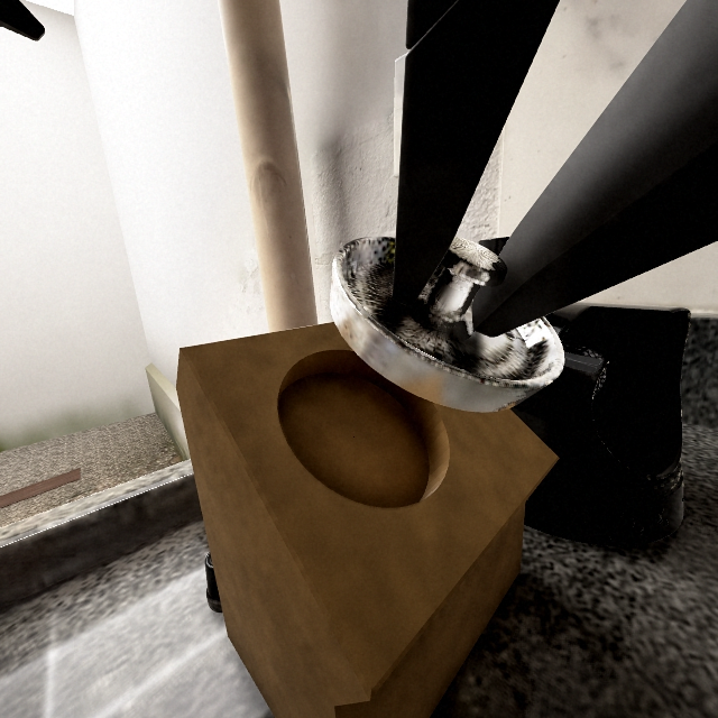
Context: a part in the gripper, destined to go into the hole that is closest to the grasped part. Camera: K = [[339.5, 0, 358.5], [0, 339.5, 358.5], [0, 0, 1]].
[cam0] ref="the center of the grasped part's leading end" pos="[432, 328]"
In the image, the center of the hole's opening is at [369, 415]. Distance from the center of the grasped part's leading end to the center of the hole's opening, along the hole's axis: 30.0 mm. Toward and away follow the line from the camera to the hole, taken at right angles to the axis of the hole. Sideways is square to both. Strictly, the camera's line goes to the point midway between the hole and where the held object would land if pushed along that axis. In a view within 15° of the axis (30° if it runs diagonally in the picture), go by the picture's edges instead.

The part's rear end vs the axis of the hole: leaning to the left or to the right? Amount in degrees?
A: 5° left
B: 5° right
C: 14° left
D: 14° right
A

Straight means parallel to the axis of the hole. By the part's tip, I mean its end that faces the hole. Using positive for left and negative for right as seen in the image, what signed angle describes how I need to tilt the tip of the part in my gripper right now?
5°

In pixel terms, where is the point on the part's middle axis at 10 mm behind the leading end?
[456, 285]

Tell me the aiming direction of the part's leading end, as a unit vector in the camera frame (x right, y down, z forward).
[-0.31, 0.71, 0.63]

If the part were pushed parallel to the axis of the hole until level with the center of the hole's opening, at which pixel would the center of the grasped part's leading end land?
[370, 416]

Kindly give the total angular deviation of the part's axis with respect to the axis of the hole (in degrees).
5
